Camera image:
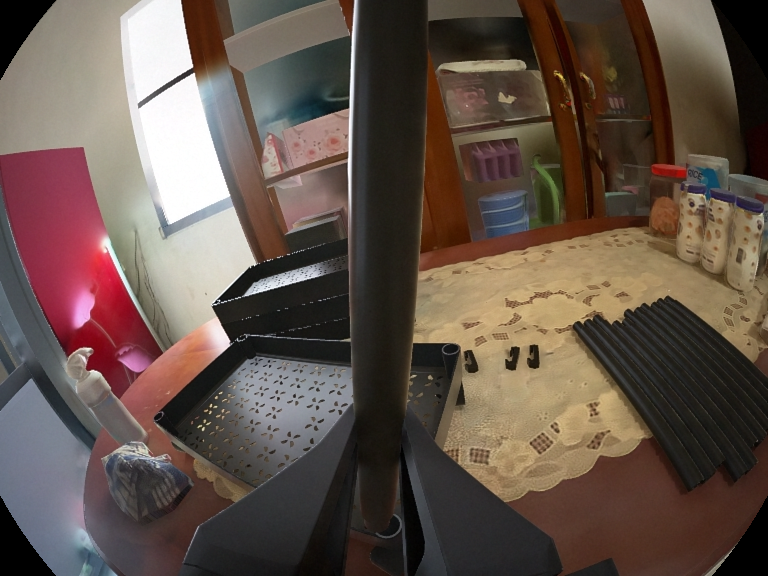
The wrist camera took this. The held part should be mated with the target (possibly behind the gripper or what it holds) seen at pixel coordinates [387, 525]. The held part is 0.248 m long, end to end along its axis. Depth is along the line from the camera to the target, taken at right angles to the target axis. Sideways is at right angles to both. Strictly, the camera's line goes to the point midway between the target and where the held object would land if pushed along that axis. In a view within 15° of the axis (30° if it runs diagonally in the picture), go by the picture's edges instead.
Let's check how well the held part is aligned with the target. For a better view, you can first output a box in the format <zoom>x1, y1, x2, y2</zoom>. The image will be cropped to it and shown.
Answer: <zoom>320, 476, 420, 576</zoom>
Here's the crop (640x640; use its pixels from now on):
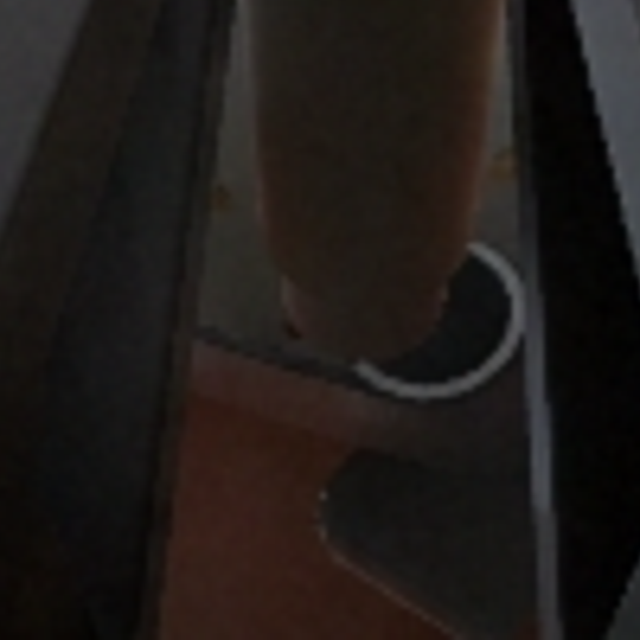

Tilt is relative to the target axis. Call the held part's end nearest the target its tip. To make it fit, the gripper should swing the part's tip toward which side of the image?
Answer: Right

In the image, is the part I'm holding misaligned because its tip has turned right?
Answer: No

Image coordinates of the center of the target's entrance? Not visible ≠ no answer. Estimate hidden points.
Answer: (431, 315)

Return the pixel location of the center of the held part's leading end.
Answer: (364, 296)

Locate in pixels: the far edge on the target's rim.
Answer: (390, 264)

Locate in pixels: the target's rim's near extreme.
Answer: (474, 368)

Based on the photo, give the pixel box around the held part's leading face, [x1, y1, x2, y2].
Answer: [285, 231, 444, 364]

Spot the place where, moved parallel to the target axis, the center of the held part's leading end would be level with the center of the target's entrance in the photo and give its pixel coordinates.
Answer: (397, 336)

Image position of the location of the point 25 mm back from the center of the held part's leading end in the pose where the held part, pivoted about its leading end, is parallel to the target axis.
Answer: (279, 189)
